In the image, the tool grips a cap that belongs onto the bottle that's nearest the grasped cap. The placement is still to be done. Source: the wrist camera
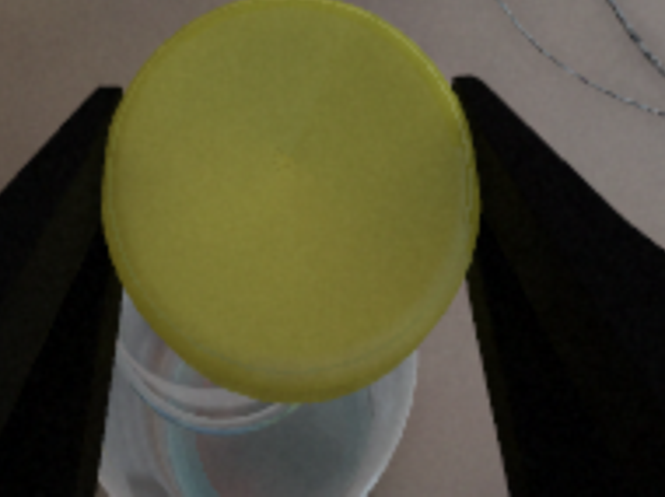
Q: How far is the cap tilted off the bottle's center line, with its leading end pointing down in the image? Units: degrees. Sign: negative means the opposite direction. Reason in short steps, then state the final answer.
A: Leading end at [290, 203]
10 mm back along its center line: [289, 181]
If it were straight, that would be at [287, 176]
The difference has a component of 4.1 px down in the image
At about 8.94 px/mm, that's 4.1 / 8.94 = 0.5 mm
Its top leans asin(0.5 / 10) = 3° that way, so its leading end points up in the image
So: -3
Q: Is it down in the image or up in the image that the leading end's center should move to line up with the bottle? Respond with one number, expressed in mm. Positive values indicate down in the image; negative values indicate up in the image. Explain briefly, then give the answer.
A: Leading end at [290, 203], bottle at [212, 243]
Gap along the axis ≈ 26.0 mm
Pushed straight on, it lands at [295, 257]
Its miss has a component of 14.8 px down in the image
Scale that way ≈ 7.29 px/mm
Offset = 14.8 / 7.29 = 2.0 mm
So: -2.0
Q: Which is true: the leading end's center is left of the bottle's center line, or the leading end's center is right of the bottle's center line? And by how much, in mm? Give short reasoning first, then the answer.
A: Leading end at [290, 203], bottle at [212, 243]
Gap along the axis ≈ 26.0 mm
Pushed straight on, it lands at [295, 257]
Its miss has a component of 83.2 px right
Scale that way ≈ 6.69 px/mm
Offset = 83.2 / 6.69 = 12.4 mm
So: 12.4 mm right
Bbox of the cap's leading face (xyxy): [123, 45, 459, 404]
